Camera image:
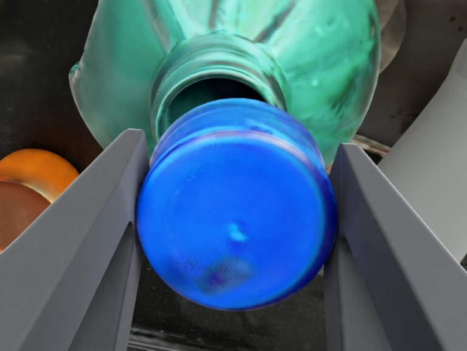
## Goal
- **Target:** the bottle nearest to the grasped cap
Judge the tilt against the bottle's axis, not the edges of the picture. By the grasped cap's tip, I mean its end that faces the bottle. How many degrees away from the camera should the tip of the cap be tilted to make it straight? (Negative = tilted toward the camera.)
-9°

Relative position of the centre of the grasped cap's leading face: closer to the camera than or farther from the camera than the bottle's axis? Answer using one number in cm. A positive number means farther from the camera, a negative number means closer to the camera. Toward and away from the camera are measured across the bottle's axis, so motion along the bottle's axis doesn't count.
0.6

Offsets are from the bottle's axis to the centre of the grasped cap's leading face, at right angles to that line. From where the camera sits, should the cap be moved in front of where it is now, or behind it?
in front

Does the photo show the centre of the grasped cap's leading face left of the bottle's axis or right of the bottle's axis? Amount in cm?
0.4 cm right

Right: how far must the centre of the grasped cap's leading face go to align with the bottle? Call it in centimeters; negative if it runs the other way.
-0.4
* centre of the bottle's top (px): (219, 134)
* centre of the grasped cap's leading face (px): (236, 185)
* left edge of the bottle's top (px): (154, 132)
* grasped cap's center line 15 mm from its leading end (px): (237, 214)
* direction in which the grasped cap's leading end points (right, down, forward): [0.00, -0.31, 0.95]
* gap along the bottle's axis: 1.0 cm
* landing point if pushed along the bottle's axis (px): (236, 162)
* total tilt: 9°
